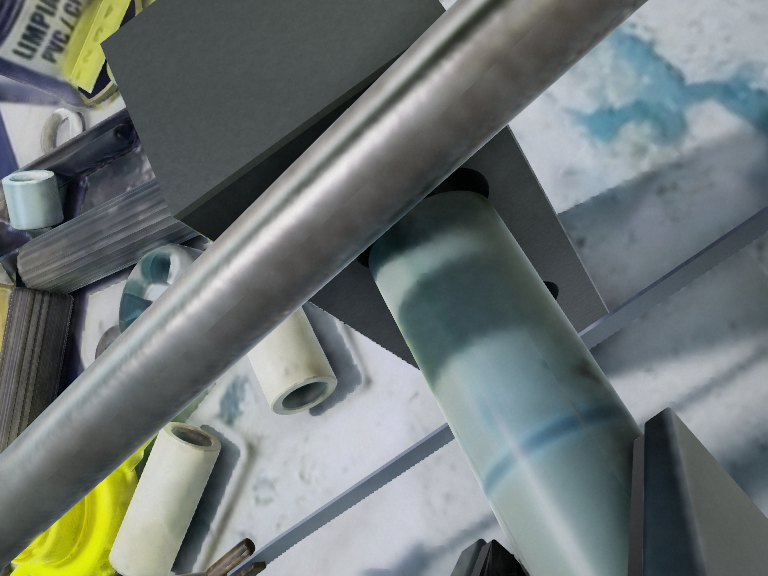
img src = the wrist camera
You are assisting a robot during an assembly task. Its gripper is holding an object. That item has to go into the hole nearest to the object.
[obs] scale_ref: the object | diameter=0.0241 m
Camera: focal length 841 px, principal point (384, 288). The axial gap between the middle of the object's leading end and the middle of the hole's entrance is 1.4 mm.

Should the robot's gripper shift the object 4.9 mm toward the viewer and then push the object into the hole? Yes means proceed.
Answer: No. Swing the object's back end 6.4 degrees away from the viewer, pivoting on its leading end. Then make that move, and guide it straight in.
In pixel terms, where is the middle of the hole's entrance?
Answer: (421, 221)
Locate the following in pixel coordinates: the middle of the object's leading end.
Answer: (431, 240)
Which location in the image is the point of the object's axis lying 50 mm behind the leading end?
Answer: (578, 490)
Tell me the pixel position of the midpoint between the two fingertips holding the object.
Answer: (615, 552)
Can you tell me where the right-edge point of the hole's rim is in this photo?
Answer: (487, 181)
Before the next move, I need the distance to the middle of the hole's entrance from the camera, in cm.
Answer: 14.4 cm
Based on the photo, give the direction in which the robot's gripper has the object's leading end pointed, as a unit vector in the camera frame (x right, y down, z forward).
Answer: [-0.38, -0.74, 0.55]
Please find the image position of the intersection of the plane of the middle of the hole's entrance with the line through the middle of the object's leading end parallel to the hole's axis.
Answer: (427, 233)
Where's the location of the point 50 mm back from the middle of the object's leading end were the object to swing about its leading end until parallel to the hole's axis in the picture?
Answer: (584, 496)
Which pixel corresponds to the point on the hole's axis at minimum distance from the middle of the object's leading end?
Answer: (425, 227)
